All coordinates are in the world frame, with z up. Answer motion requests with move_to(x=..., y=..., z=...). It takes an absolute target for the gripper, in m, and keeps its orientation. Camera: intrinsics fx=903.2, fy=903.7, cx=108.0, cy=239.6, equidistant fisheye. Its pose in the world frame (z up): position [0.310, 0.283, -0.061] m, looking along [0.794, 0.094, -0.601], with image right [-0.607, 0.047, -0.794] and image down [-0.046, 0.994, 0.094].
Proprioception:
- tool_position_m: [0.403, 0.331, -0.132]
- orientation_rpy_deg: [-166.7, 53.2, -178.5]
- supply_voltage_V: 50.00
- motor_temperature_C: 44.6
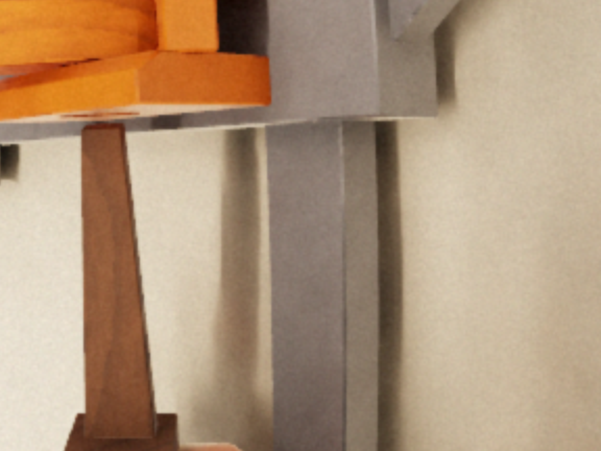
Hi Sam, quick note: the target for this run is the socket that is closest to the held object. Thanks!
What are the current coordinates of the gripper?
[0.403, 0.331, -0.132]
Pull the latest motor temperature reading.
44.6 C
